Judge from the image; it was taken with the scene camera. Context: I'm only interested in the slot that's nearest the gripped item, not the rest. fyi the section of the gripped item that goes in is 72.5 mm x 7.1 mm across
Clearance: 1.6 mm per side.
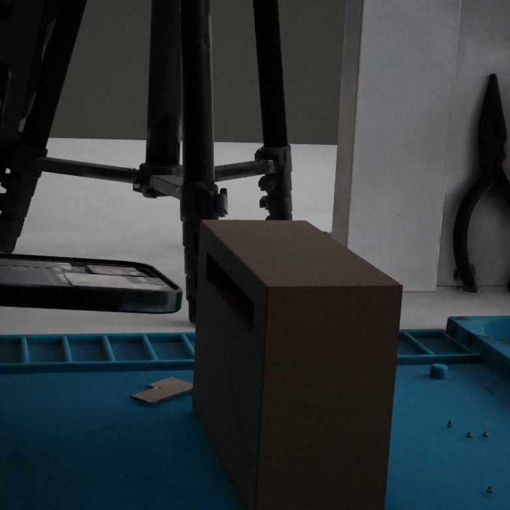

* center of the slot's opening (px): (227, 289)
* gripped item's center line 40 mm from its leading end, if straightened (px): (48, 287)
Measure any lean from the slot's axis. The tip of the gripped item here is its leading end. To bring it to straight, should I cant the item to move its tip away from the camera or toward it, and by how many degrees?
Tip toward the camera, 3°
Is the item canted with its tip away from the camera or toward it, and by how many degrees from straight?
Tip away from the camera, 3°
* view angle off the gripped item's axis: 78°
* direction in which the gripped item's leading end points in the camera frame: [0.96, 0.06, 0.28]
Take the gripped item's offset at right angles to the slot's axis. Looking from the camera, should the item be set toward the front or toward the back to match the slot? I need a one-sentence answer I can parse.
It should be set toward the back.
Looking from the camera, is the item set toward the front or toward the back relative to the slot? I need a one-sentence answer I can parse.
It is set toward the front.
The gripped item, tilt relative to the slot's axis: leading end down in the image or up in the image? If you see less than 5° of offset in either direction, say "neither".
neither
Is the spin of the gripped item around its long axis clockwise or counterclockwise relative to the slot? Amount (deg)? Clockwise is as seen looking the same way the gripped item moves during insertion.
counterclockwise, 5°
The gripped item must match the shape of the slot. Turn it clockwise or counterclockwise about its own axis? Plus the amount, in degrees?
clockwise, 5°
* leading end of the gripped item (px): (166, 286)
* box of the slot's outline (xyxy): [205, 251, 254, 335]
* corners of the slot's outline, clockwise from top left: (207, 251), (254, 303), (252, 335), (205, 278)
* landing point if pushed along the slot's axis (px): (229, 286)
